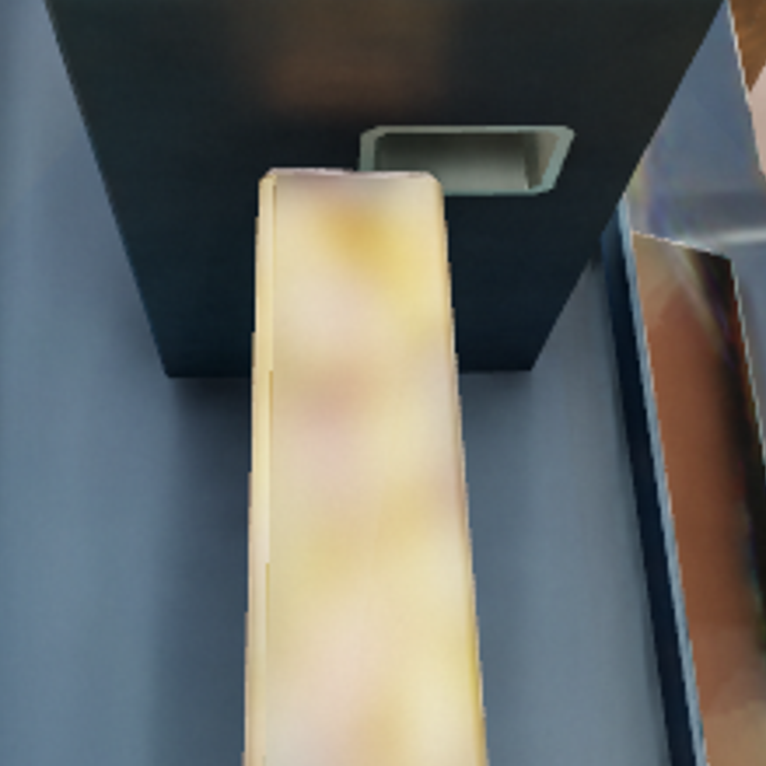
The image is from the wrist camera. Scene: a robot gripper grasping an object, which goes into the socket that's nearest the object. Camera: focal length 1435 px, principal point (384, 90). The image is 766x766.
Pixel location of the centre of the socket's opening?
(461, 162)
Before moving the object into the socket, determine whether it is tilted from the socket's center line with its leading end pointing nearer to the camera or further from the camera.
Further
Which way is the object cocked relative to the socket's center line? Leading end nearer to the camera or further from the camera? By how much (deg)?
6.5 deg further
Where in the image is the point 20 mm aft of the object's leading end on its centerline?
(350, 417)
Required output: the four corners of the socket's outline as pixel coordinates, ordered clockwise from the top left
(376, 132), (561, 130), (538, 189), (370, 191)
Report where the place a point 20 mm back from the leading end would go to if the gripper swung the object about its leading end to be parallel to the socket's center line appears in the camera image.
(351, 425)
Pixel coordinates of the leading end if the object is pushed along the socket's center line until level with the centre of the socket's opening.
(345, 129)
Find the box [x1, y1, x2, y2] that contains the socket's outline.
[370, 130, 561, 191]
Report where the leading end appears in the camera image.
(346, 200)
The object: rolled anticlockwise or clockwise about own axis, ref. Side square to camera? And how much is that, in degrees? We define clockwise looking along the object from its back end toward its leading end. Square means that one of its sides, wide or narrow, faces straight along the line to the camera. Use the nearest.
5.0 deg clockwise
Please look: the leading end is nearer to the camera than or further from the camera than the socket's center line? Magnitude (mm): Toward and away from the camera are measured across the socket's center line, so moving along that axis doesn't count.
9 mm nearer
